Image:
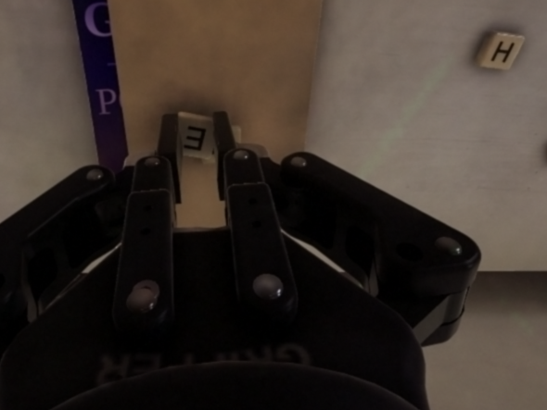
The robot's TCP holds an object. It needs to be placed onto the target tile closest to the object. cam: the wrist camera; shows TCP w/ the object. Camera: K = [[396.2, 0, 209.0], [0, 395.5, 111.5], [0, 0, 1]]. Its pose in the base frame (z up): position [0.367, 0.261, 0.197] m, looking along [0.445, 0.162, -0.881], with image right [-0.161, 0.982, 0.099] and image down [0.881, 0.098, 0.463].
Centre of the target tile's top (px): (221, 147)
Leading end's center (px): (194, 133)
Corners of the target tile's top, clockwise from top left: (201, 131), (241, 128), (241, 162), (202, 164)
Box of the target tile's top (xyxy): [201, 128, 241, 164]
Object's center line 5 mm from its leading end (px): (194, 138)
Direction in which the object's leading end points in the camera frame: [-0.06, -0.38, 0.92]
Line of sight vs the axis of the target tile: 34°
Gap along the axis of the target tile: 5 mm
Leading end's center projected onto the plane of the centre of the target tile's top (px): (193, 128)
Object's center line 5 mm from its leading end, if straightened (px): (195, 139)
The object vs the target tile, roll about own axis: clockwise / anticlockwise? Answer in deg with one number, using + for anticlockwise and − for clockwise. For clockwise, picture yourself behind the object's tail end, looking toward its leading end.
-15
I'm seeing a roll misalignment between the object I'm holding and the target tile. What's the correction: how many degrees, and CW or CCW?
15° CCW
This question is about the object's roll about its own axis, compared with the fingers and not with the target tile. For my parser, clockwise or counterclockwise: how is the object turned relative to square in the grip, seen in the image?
clockwise
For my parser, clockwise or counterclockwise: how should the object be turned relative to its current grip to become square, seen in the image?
counterclockwise
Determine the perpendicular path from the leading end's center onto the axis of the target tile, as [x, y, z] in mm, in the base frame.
[9.2, 15.1, 0.0]
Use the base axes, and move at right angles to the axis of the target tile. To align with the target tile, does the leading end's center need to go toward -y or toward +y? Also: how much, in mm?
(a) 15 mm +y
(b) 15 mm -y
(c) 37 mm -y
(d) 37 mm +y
a
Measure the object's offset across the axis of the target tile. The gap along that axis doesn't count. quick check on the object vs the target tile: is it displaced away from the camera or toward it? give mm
toward the camera, 13 mm
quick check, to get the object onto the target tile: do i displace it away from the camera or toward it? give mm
away from the camera, 13 mm
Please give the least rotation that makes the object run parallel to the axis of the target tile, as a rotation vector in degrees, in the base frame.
[-3, 5, 0]
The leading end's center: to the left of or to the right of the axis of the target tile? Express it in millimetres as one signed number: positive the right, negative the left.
-11
